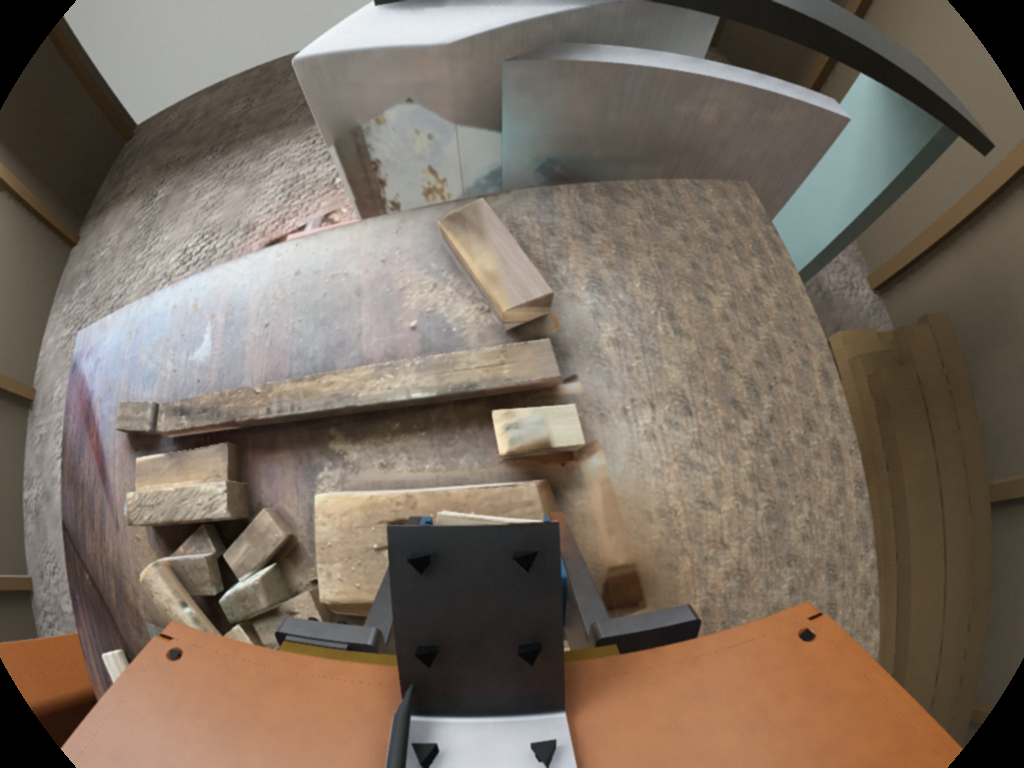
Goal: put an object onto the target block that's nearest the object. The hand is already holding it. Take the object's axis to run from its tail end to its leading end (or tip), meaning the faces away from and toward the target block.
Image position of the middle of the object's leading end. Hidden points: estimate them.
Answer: (490,544)
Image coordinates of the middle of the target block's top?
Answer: (430,549)
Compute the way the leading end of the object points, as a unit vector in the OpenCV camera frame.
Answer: [-0.03, 0.28, 0.96]
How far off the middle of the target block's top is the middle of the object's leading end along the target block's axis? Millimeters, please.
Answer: Unclear from nearly end-on: about 1 to 21 mm. A side view would help.
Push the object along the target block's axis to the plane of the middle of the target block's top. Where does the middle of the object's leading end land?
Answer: (491,540)
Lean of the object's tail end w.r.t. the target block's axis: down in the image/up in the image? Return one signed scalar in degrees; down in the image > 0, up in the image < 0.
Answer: 1
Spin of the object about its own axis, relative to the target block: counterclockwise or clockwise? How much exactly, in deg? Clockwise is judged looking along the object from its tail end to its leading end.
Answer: clockwise, 11 degrees
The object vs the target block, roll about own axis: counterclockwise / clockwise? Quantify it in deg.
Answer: clockwise, 11 degrees
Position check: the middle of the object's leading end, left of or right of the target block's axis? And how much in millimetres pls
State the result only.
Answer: right, 28.5 mm
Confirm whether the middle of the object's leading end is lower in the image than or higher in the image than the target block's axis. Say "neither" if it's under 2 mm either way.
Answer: higher
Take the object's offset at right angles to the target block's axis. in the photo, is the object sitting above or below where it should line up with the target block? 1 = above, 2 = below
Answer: 1
